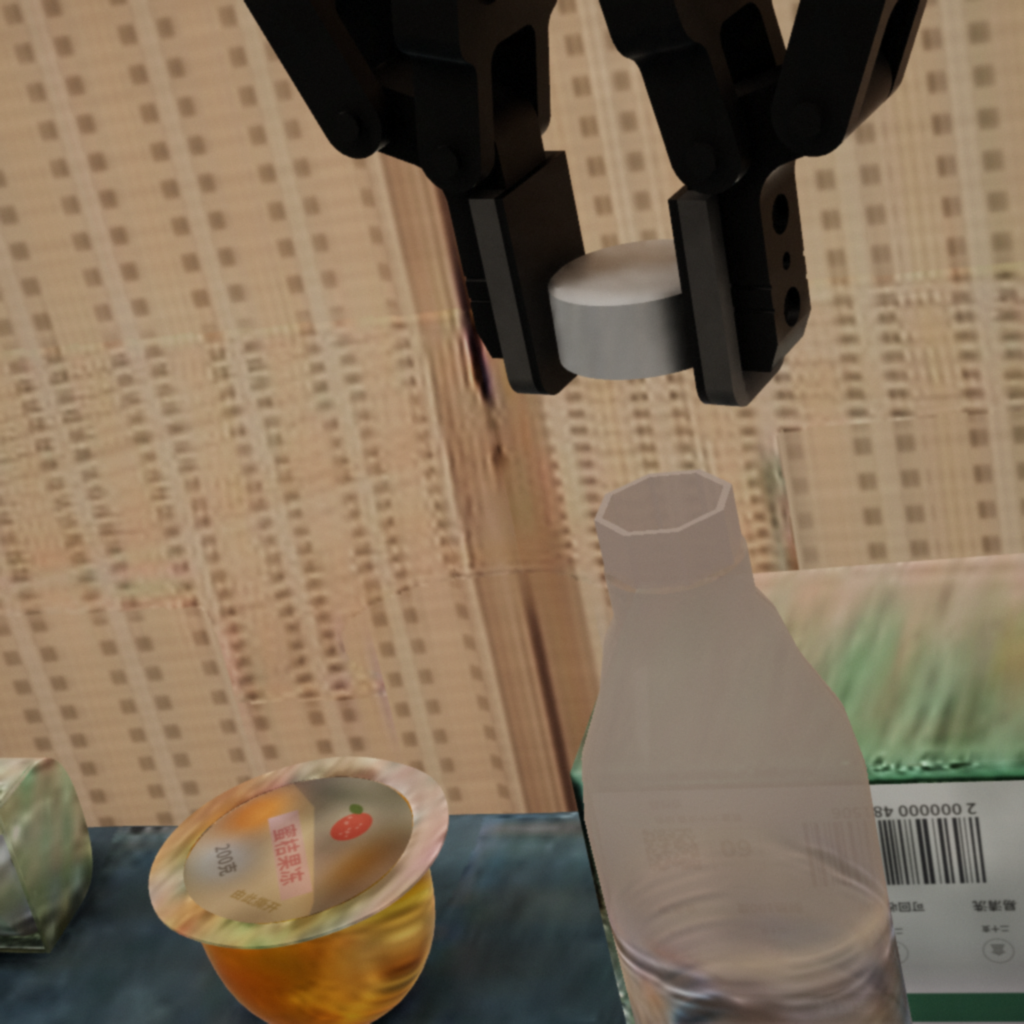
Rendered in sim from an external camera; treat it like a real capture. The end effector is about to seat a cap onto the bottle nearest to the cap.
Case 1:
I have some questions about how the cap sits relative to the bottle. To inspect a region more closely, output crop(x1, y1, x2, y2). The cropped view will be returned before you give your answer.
crop(490, 220, 860, 590)
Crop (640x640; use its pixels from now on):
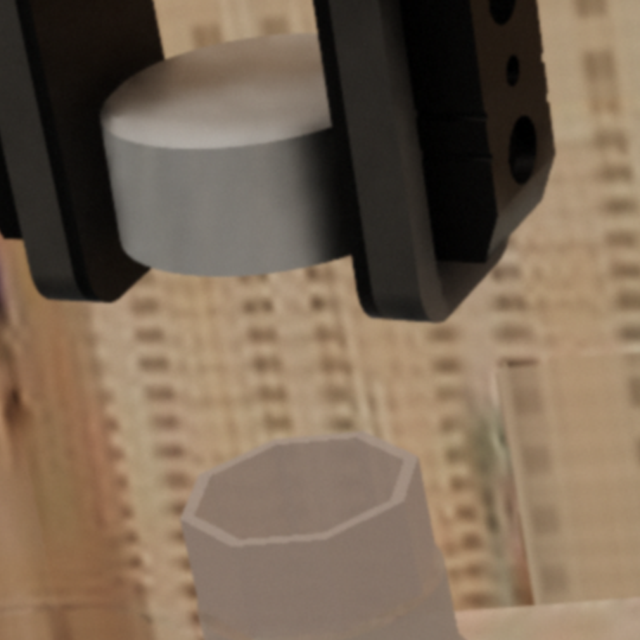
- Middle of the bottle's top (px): (299, 487)
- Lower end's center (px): (272, 216)
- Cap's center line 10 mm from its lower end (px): (258, 120)
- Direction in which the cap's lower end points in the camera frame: [0.16, 0.90, 0.41]
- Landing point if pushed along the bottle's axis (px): (327, 482)

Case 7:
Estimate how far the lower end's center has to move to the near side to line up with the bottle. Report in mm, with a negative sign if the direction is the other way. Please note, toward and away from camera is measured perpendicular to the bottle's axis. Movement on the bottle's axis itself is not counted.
0

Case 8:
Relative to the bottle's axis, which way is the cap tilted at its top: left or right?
Right

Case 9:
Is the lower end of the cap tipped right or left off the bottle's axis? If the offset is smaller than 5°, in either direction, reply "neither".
neither

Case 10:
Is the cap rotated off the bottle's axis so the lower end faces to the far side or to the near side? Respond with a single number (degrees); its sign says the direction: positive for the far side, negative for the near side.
-2

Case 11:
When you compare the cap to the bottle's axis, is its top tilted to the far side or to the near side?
Far side
